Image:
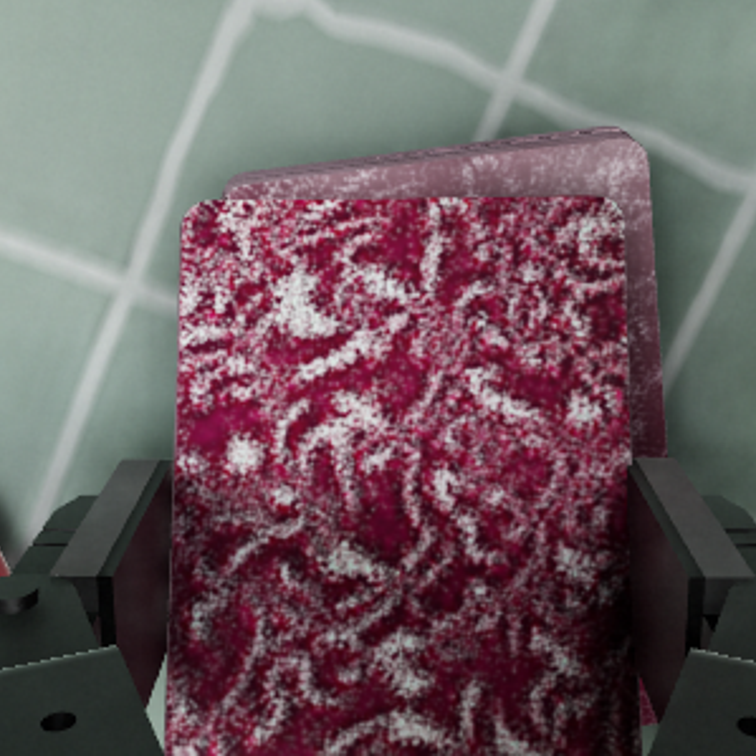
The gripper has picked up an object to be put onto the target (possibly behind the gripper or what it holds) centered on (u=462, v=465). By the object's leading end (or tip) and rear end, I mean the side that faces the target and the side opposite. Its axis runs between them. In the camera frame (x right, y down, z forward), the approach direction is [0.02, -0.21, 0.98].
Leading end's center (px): x=397, y=534
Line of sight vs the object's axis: 1°
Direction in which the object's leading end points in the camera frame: [0.05, 0.18, 0.98]
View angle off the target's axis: 21°
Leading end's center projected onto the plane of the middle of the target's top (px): x=394, y=482
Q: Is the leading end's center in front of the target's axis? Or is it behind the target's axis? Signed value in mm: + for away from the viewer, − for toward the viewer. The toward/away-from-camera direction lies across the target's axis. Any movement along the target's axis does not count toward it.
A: 1.1
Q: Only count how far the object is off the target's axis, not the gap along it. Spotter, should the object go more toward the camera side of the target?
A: Yes
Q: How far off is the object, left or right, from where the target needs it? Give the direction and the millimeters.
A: 10.0 mm left
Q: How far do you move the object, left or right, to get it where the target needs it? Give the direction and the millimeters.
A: 10.0 mm right
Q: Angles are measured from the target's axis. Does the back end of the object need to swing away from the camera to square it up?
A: Yes
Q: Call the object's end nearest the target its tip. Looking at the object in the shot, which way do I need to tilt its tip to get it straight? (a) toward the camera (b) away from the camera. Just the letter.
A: a
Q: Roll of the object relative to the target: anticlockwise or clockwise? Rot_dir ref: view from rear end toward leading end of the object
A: Clockwise
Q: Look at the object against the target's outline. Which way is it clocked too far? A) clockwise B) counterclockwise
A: A
